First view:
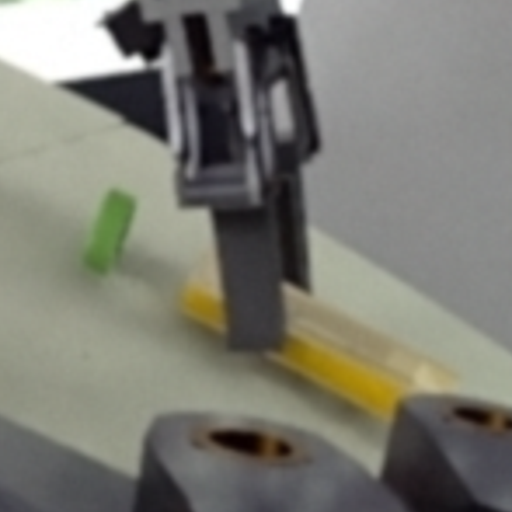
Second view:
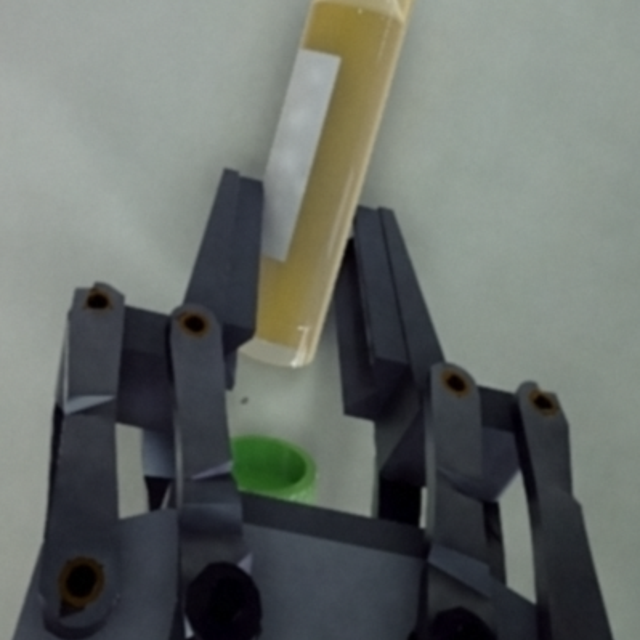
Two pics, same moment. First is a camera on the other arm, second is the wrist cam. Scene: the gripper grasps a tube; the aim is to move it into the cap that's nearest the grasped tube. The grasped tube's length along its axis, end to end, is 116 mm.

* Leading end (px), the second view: (267, 344)
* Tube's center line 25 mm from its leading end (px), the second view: (289, 263)
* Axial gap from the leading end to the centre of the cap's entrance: 34.7 mm
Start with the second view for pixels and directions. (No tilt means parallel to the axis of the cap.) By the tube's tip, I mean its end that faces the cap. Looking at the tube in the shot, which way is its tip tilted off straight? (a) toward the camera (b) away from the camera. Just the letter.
b
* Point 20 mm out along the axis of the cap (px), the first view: (166, 258)
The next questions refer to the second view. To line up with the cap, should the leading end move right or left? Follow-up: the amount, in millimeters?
0.5 mm left
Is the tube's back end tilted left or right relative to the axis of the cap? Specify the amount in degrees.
11° right
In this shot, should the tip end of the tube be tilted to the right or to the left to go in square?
It should be tilted to the right.
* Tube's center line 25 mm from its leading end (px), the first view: (250, 305)
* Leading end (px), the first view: (196, 278)
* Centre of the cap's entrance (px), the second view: (258, 463)
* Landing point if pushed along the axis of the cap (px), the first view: (120, 242)
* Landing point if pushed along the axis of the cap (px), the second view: (260, 460)
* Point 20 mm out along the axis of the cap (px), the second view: (262, 396)
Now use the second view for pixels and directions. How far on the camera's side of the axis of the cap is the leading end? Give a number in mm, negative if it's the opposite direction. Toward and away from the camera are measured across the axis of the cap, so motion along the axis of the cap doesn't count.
-1.9
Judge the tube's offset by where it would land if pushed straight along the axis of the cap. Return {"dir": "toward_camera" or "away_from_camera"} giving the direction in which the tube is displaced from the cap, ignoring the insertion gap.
{"dir": "away_from_camera"}
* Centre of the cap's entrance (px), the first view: (122, 238)
